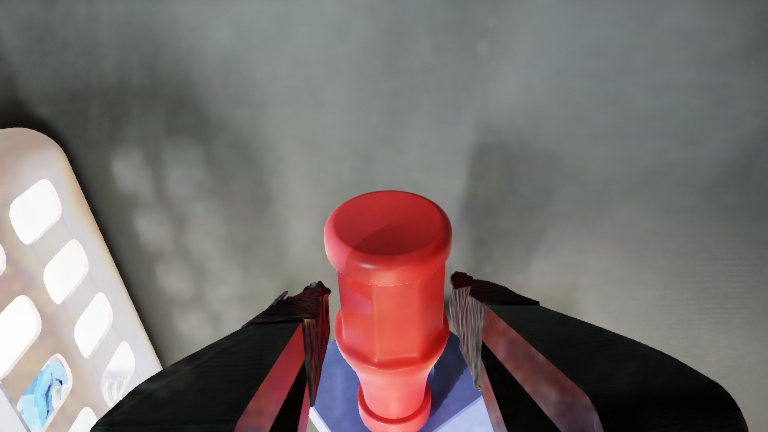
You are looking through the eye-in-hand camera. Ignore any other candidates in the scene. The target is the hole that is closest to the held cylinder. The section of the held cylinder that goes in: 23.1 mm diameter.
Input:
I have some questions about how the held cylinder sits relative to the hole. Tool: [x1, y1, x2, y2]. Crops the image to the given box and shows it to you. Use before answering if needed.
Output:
[290, 92, 630, 432]
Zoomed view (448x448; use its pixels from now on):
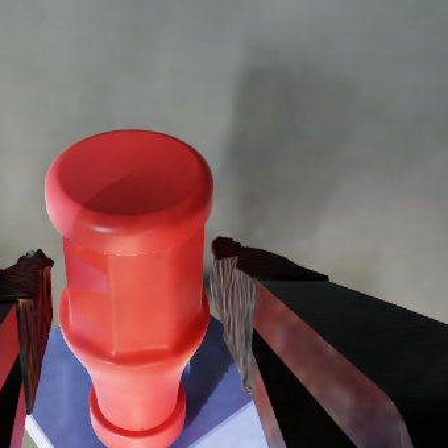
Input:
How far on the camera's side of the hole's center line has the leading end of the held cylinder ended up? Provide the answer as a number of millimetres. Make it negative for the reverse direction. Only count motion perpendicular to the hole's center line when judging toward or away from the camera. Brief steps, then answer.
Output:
Leading end at [137, 416], hole at [139, 376]
Gap along the axis ≈ 4.6 mm
Pushed straight in, it lands at [143, 429]
Its miss has a component of 49.9 px towards the camera
Scale that way ≈ 2.72 px/mm
Offset = 49.9 / 2.72 = 18.3 mm
So: 18.3
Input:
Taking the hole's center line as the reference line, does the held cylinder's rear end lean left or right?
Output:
Right
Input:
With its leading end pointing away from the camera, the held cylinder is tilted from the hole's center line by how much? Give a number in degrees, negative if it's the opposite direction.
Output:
13
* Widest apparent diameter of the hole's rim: 104 px
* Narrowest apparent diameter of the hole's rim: 70 px
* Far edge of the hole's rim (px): [127, 346]
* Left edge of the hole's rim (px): [91, 396]
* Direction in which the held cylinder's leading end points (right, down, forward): [0.03, 0.81, 0.59]
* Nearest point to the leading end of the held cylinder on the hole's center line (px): [135, 364]
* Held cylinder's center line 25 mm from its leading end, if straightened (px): [107, 339]
